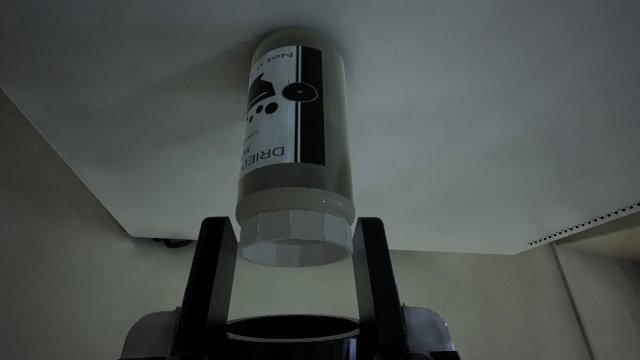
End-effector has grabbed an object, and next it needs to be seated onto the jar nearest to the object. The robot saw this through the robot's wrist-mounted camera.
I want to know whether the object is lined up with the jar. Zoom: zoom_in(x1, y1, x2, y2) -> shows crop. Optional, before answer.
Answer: zoom_in(160, 130, 390, 360)
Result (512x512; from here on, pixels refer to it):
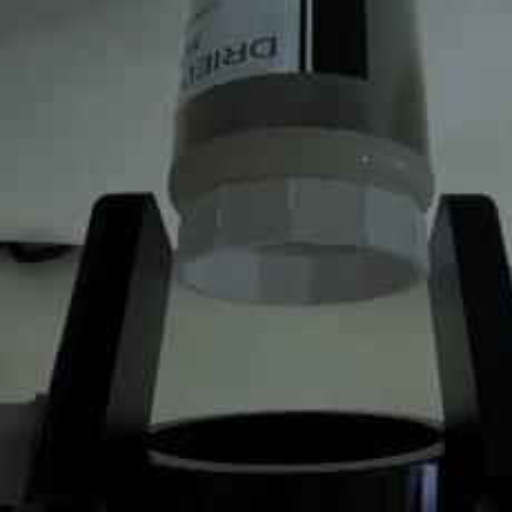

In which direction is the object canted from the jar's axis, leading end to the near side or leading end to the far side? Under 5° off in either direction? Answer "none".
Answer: Near side

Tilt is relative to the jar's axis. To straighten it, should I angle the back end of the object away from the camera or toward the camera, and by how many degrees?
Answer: Toward the camera, 12 degrees

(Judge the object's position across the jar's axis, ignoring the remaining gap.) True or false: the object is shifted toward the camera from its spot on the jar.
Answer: True

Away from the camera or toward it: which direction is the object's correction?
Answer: Away from the camera.

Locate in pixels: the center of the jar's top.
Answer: (301, 278)

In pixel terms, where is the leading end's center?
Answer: (296, 433)

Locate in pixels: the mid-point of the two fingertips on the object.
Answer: (298, 214)

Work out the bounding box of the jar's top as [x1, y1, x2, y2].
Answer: [173, 240, 428, 306]

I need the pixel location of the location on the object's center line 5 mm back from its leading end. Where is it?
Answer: (295, 477)

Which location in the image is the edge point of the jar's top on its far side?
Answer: (301, 306)

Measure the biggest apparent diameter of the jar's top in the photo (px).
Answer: 255

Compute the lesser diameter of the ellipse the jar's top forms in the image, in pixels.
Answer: 66

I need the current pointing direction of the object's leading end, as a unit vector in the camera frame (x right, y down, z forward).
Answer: [0.00, -0.96, 0.26]

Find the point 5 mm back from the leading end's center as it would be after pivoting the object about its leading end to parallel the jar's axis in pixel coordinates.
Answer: (295, 478)

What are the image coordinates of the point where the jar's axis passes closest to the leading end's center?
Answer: (299, 437)

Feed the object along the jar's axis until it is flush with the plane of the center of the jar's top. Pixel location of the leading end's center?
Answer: (299, 262)
